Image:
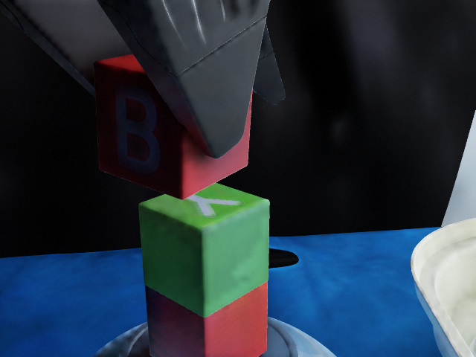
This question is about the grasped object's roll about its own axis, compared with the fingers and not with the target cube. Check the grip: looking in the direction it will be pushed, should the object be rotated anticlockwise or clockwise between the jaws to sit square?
It should be rotated clockwise between the jaws.

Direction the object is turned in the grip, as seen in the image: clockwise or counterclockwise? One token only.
counterclockwise

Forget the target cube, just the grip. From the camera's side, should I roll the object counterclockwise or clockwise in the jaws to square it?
clockwise

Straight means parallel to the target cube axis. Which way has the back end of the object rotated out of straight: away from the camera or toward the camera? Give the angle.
Toward the camera, 4°

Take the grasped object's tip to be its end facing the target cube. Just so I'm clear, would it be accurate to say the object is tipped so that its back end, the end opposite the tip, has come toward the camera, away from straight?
Yes

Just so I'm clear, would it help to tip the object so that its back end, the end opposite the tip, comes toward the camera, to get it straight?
No

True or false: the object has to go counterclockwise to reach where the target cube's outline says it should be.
False.

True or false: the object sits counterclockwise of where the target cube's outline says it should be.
True.

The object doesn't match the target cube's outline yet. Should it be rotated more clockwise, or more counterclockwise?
It should be rotated more clockwise.

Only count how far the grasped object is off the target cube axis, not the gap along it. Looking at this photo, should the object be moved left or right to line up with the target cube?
It should be moved right.

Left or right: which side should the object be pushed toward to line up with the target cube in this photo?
right

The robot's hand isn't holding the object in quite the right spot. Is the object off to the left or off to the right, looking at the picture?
It's off to the left.

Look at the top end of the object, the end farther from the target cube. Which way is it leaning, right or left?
Right

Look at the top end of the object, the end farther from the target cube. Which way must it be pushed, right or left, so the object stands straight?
Left

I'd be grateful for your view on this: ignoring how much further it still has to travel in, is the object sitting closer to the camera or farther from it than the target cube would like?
closer

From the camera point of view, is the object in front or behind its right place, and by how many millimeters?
In front, 14.4 mm

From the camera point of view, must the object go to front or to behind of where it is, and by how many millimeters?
To behind, 14.4 mm
